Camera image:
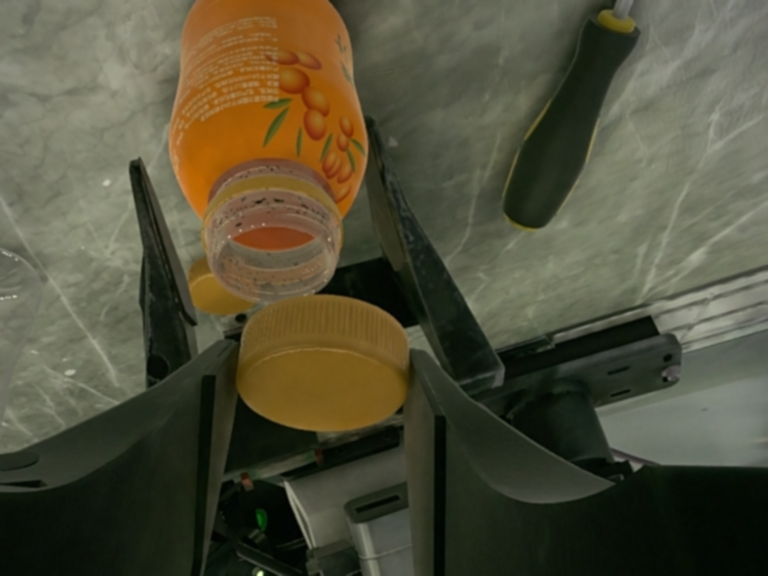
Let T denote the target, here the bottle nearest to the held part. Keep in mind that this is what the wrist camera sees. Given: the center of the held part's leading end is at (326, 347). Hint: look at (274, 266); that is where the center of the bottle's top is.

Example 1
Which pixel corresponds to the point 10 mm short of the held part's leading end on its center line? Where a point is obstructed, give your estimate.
(323, 382)
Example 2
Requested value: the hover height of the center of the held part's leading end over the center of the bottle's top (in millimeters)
31 mm
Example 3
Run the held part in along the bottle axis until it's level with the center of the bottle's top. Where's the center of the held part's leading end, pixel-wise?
(317, 252)
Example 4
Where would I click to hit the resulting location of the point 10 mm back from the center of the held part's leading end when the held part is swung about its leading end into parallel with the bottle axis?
(329, 383)
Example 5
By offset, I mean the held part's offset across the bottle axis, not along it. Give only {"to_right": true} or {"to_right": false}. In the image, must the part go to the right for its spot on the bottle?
{"to_right": false}
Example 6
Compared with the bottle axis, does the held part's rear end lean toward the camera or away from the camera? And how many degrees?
toward, 1 degree
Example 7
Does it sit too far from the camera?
No.
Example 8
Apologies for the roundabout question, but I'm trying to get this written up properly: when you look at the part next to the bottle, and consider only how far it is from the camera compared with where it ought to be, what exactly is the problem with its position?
It's too close to the camera
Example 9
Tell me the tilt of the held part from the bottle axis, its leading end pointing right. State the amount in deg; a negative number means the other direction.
8
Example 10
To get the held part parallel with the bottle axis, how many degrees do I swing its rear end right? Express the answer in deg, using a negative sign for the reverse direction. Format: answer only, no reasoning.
8
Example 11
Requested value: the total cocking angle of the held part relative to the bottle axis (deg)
8 degrees
